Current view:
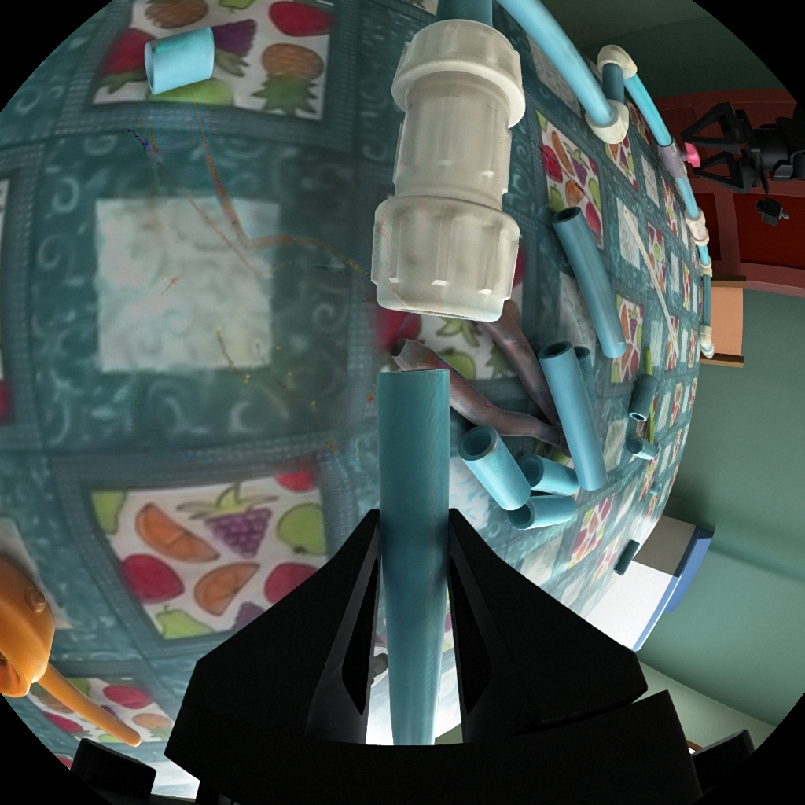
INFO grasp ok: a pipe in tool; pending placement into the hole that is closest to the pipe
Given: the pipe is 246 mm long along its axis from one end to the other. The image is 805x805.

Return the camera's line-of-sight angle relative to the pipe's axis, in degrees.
89
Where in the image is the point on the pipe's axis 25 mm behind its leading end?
(413, 454)
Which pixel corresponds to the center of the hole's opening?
(438, 313)
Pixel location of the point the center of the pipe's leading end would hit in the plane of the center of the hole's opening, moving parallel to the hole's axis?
(419, 311)
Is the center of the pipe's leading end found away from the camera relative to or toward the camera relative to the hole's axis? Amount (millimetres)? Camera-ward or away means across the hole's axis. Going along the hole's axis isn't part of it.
Can't tell exactly from this view: somewhere between 13.0 mm toward and 11.0 mm away. A closer look or another angle would help.
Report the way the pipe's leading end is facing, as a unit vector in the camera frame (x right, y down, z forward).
[-0.01, -1.00, -0.08]
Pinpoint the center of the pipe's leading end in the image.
(412, 368)
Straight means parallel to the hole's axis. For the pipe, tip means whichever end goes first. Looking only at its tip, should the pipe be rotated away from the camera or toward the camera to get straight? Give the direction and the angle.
Toward the camera, 8°
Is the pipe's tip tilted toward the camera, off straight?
No.
